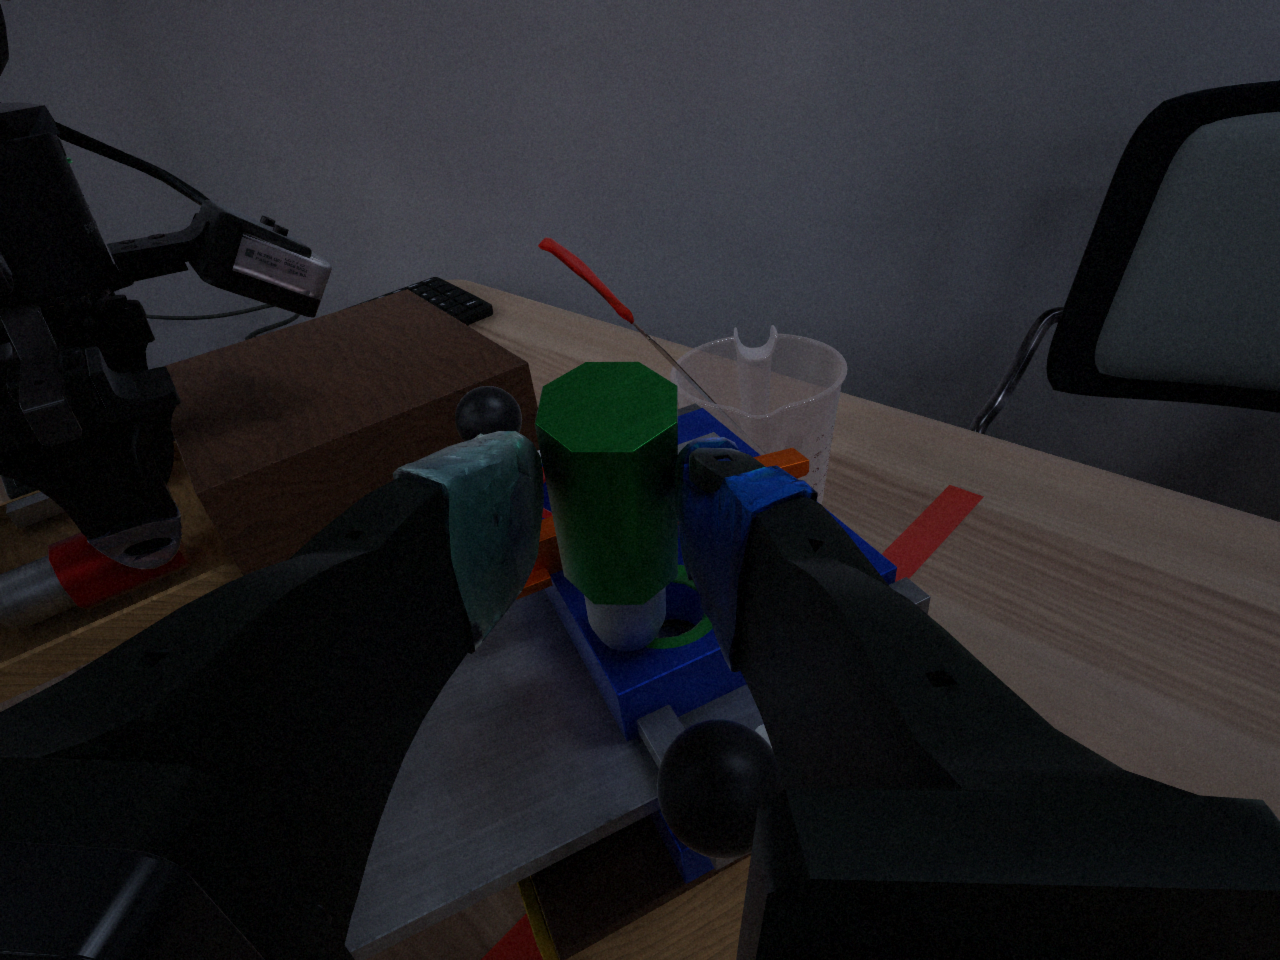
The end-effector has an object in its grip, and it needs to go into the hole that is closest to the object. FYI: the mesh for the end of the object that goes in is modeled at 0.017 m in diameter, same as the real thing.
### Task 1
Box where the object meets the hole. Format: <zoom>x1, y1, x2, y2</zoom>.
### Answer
<zoom>370, 250, 880, 760</zoom>
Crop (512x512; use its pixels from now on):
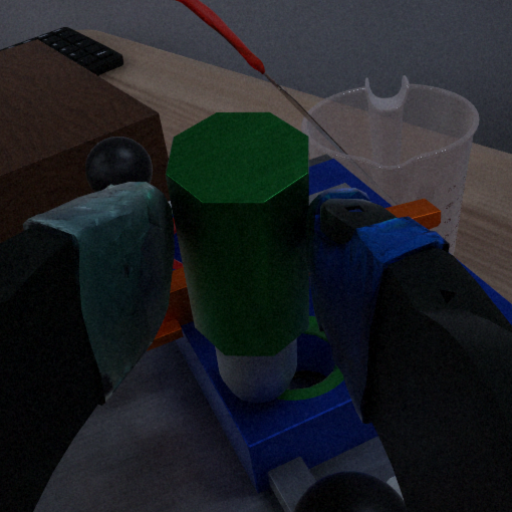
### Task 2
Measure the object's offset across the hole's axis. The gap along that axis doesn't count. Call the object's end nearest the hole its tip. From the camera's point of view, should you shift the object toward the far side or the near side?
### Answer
The far side
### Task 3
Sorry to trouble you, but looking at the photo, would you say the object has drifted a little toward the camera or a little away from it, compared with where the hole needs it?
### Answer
toward
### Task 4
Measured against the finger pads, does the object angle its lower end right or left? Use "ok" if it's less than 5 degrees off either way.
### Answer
ok
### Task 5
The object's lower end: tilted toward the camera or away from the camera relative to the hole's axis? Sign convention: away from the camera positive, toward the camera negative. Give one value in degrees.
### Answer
11.5
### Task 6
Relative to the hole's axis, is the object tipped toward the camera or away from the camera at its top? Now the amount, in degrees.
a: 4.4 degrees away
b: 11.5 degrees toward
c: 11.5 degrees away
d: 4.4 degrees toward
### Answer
b
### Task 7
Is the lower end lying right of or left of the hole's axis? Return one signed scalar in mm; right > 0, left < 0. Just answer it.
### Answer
-8.9
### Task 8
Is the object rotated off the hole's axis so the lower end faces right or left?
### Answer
Left
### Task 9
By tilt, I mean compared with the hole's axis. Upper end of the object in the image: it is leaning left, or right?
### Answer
right
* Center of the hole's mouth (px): [296, 355]
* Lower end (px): [258, 374]
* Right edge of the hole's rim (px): [338, 348]
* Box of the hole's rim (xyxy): [253, 325, 338, 387]
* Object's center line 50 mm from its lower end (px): [244, 214]
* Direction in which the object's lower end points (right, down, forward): [0.04, 0.69, 0.72]
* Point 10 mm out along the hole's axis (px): [292, 322]
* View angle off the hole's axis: 45.1 degrees
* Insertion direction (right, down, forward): [0.11, 0.81, 0.57]
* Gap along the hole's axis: 2.0 mm
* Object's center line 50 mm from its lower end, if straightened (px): [226, 181]
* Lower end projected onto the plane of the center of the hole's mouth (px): [260, 381]
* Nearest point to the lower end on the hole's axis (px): [295, 348]
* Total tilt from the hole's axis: 11.8 degrees
